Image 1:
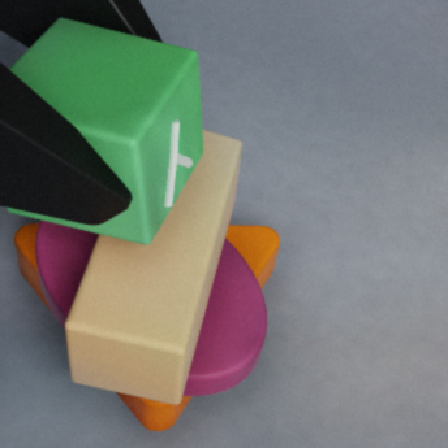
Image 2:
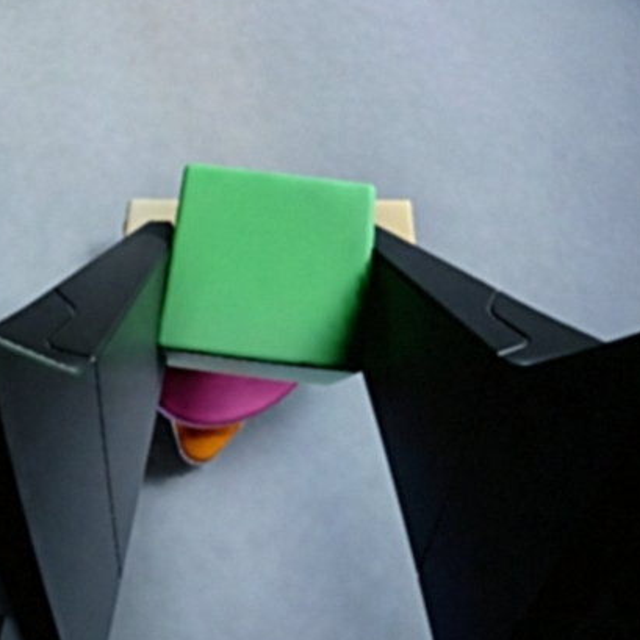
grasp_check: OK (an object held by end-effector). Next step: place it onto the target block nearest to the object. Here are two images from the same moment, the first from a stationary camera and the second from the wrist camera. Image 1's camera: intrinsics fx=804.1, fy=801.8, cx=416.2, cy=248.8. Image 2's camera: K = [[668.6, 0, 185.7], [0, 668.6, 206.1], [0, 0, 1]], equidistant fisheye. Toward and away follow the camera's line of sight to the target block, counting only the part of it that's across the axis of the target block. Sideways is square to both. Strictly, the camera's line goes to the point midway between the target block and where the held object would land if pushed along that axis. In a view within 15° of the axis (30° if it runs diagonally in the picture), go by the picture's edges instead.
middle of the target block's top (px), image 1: (163, 218)
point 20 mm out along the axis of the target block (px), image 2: (289, 203)
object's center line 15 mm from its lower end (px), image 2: (264, 280)
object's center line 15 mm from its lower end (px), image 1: (102, 122)
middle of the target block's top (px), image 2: (272, 250)
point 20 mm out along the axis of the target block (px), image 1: (166, 149)
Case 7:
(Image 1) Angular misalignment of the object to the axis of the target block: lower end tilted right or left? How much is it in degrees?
right, 6°
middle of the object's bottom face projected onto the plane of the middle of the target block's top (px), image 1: (112, 193)
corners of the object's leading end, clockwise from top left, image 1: (80, 121), (207, 152), (149, 249), (5, 213)
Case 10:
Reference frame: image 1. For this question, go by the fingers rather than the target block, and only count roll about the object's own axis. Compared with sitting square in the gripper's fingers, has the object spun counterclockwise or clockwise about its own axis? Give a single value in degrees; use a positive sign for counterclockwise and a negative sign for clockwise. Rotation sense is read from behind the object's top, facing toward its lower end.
-7
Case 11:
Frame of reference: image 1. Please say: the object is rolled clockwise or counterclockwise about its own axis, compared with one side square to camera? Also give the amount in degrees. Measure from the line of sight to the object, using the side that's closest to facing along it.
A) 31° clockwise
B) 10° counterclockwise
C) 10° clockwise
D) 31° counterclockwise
A
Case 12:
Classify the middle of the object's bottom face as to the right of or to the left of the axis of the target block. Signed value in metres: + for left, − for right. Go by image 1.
0.0098
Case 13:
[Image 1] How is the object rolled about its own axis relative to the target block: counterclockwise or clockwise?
clockwise
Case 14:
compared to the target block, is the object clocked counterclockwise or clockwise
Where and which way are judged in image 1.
clockwise
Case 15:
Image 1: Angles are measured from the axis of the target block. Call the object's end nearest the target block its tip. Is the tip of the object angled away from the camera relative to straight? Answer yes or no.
no
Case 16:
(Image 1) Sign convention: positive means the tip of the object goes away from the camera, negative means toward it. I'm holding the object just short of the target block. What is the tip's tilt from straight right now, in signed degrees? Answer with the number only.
-5
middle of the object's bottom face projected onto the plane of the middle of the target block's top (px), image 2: (255, 306)
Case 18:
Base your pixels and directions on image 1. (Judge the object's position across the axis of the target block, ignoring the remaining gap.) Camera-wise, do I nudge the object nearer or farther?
nearer
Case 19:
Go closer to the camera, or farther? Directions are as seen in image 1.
Closer.
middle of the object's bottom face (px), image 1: (112, 180)
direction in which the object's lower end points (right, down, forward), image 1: [-0.15, 0.67, 0.73]
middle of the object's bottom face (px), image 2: (258, 299)
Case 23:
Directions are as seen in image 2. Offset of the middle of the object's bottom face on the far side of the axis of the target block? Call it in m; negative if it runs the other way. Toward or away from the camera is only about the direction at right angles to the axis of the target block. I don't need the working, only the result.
-0.0117
